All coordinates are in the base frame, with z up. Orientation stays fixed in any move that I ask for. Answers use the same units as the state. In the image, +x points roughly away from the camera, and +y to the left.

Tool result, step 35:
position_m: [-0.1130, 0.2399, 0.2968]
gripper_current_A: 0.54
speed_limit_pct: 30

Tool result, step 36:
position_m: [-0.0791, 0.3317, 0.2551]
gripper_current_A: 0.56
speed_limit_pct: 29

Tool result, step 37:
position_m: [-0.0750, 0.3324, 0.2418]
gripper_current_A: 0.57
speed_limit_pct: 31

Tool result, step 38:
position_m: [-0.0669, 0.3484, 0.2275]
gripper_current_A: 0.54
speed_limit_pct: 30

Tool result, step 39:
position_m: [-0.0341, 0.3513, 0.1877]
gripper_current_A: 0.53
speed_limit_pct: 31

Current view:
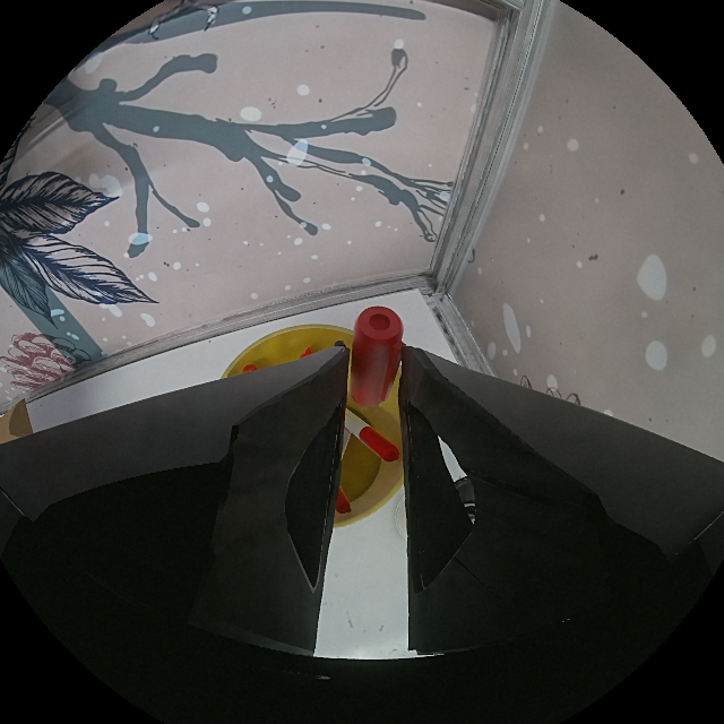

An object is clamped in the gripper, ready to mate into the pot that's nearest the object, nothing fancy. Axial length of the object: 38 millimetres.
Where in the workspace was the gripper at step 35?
[-0.1130, 0.2399, 0.2968]

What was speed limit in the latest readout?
31%

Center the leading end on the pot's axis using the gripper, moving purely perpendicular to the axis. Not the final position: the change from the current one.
[0.0069, 0.0262, 0.0000]
